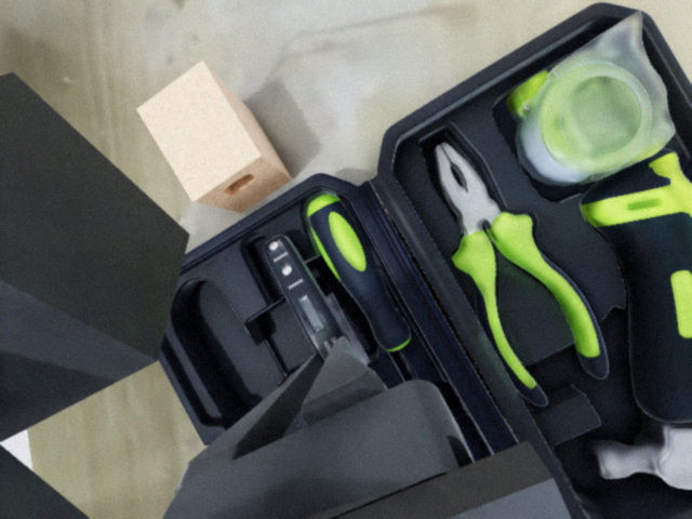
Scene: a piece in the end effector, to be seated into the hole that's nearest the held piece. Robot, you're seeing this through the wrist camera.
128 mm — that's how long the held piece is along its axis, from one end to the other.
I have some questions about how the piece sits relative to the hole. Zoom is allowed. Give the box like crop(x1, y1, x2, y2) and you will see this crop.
crop(160, 130, 410, 380)
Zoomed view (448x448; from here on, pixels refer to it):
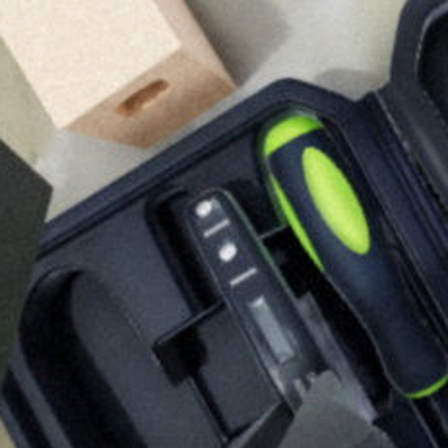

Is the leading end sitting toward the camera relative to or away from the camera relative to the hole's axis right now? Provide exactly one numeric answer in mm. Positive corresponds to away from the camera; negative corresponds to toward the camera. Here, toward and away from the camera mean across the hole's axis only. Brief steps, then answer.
Leading end at (203, 196), hole at (143, 98)
Gap along the axis ≈ 32.9 mm
Pushed straight in, it lands at (146, 102)
Its miss has a component of 4.8 px away from the camera
Scale that way ≈ 1.3 px/mm
Offset = 4.8 / 1.3 = 3.7 mm
So: 3.7

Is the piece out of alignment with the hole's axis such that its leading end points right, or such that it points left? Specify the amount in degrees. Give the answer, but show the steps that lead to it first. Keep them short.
Leading end at (203, 196)
50 mm back along its center line: (284, 343)
If it were straight, that would be at (290, 339)
The difference has a component of 6.8 px left
At about 3.48 px/mm, that's 6.8 / 3.48 = 2.0 mm
Its rear end leans asin(2.0 / 50) = 2° that way, so its leading end points right
So: 2 degrees right

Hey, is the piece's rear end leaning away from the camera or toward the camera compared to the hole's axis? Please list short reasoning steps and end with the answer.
If it were straight, the piece would be seen about 79° from end-on
It's seen about 71° from end-on
Its rear end leans 79 - 71 = 8° toward the camera, so its leading end points away from the camera
So: toward

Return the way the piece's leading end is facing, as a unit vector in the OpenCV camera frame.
[-0.50, -0.85, 0.16]

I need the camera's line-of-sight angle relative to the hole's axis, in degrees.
69

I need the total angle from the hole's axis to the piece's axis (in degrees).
8

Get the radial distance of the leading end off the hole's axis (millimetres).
3.7
